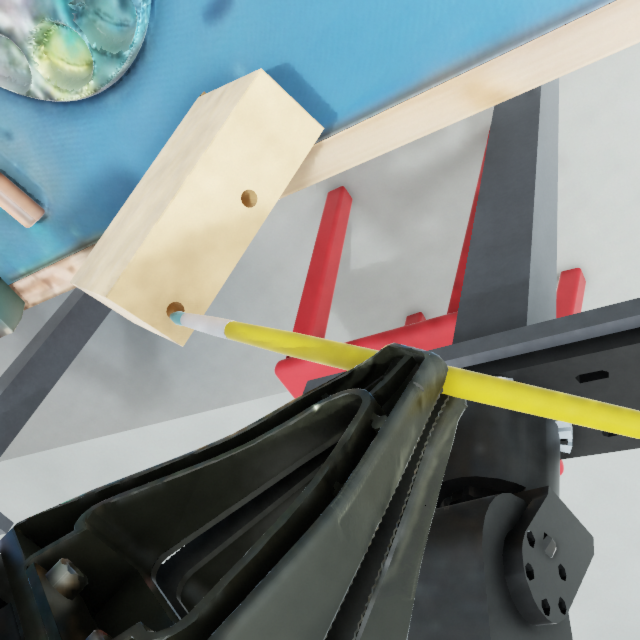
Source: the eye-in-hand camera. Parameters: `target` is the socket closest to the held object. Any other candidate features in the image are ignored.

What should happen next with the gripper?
Tilt the held object's tail end 3° toward the bottom of the picture and 3° toward the viewer, pivoting on its leading end. Shift the held object 2 mm toward the top of the picture and 1 mm away from the viewer. Then guide it straight in.
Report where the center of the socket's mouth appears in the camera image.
(175, 311)
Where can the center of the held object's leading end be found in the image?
(172, 316)
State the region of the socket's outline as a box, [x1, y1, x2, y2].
[166, 301, 184, 320]
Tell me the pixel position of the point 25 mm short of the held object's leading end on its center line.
(204, 323)
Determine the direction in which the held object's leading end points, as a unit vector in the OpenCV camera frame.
[-0.56, -0.09, 0.83]
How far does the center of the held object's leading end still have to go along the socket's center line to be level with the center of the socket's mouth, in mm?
3 mm
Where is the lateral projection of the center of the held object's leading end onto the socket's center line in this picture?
(178, 312)
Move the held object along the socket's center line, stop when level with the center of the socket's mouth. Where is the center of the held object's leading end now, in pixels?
(169, 315)
